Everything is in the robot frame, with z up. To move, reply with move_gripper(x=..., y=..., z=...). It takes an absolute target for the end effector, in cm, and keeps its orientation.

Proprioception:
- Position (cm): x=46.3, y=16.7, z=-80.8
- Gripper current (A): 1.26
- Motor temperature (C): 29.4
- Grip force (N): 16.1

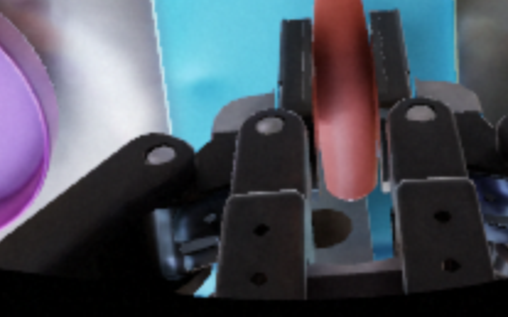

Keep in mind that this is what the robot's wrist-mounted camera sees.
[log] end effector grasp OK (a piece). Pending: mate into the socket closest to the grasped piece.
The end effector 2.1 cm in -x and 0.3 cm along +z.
move_gripper(x=44.2, y=16.7, z=-80.5)
